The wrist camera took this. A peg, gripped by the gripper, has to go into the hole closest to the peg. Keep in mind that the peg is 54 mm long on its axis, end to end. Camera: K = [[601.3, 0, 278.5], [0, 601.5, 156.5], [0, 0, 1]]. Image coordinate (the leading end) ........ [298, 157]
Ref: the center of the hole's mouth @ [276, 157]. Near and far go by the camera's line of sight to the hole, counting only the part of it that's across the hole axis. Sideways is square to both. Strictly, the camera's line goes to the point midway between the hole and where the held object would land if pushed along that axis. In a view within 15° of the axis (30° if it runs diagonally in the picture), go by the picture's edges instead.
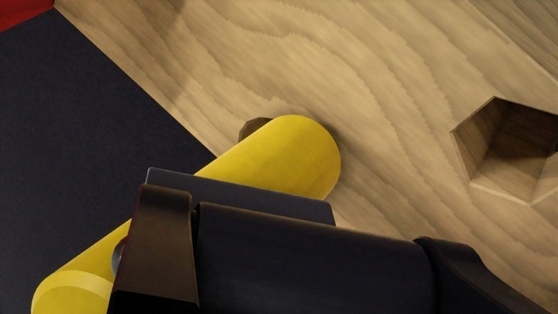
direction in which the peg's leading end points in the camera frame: [0.38, -0.33, 0.86]
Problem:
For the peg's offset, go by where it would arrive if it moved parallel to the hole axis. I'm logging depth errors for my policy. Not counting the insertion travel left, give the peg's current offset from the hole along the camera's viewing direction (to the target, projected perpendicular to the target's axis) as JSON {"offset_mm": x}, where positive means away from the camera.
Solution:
{"offset_mm": -8.2}
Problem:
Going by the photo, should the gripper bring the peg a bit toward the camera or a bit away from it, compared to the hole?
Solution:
A bit away from the camera, 8.2 mm.
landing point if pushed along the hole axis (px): [310, 144]
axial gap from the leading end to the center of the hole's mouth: 4.2 mm
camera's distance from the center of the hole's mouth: 11.1 cm
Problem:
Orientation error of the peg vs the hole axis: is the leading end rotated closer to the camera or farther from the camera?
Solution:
farther
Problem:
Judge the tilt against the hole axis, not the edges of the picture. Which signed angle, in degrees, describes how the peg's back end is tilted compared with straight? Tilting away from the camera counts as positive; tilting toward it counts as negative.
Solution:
-17°
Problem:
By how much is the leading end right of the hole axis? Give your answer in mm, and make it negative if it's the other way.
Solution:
2.9
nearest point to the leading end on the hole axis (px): [264, 169]
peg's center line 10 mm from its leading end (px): [275, 178]
